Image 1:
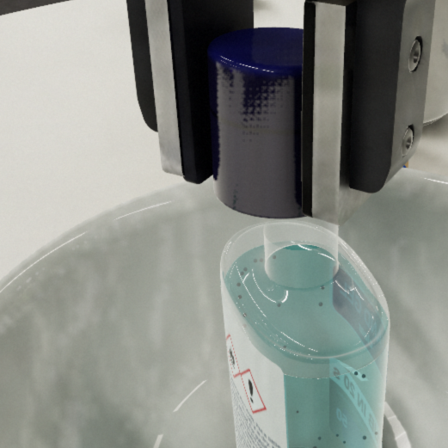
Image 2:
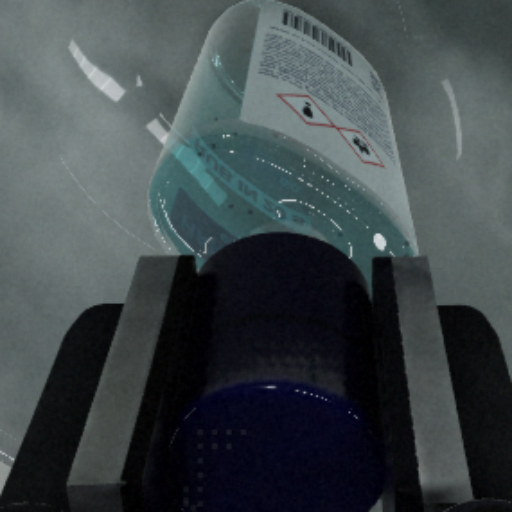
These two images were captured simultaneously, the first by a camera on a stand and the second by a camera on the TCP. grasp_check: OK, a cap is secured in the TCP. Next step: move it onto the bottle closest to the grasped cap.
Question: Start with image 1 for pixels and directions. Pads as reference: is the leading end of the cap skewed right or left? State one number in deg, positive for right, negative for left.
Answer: 0
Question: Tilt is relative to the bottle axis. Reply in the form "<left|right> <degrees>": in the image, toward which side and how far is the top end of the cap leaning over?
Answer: right 3
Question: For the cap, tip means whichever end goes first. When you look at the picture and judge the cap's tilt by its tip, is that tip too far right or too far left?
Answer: The tip is too far left.
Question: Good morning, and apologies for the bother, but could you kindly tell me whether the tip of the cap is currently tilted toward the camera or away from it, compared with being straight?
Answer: Toward
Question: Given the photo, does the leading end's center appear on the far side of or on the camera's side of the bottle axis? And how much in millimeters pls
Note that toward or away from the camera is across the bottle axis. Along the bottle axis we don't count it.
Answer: Camera's side, 6.4 mm
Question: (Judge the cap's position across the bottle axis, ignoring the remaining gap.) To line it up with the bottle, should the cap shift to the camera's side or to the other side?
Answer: the other side
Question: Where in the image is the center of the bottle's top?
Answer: (300, 265)
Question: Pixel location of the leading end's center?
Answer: (279, 189)
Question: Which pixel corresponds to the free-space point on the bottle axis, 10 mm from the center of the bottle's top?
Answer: (299, 225)
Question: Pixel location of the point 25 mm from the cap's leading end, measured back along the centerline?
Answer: (281, 54)
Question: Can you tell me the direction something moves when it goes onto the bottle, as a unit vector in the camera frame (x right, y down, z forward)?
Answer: [0.01, 0.80, 0.60]
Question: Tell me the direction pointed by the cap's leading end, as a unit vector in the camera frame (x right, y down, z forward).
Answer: [-0.04, 0.85, 0.52]
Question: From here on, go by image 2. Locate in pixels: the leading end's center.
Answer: (280, 305)
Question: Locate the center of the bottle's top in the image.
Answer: (286, 263)
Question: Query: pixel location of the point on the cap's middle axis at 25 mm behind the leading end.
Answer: (273, 463)
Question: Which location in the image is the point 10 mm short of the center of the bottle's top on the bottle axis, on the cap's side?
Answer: (285, 299)
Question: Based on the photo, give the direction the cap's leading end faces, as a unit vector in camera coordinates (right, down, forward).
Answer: [-0.01, -0.44, 0.90]
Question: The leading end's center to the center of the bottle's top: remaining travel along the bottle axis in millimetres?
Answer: 22.5 mm
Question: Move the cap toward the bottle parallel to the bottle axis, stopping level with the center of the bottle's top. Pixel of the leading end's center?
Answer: (285, 221)
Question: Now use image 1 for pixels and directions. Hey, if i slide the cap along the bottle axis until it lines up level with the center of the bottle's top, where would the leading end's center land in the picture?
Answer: (283, 285)
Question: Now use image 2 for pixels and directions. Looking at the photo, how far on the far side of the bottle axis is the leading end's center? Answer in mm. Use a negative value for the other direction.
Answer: -7.4
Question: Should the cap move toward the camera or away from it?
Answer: away
